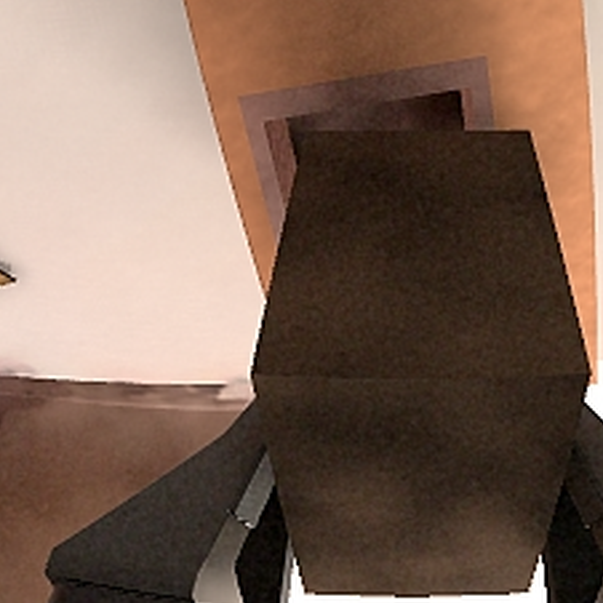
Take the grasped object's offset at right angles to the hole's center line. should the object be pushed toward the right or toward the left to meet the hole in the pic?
toward the left

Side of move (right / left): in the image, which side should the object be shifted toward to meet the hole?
Left

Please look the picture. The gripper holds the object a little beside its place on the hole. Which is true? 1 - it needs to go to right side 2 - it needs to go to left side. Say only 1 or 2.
2

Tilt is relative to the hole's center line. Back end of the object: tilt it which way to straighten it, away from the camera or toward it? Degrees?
Toward the camera, 6°

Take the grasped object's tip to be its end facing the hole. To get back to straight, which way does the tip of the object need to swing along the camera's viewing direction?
Away from the camera

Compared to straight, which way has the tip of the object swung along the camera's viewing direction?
Toward the camera

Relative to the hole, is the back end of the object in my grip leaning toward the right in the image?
No

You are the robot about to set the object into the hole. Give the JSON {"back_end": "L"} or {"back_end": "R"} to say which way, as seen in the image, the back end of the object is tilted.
{"back_end": "L"}

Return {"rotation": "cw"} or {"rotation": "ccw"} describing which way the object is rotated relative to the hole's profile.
{"rotation": "cw"}

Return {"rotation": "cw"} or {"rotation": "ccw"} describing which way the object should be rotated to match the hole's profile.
{"rotation": "ccw"}
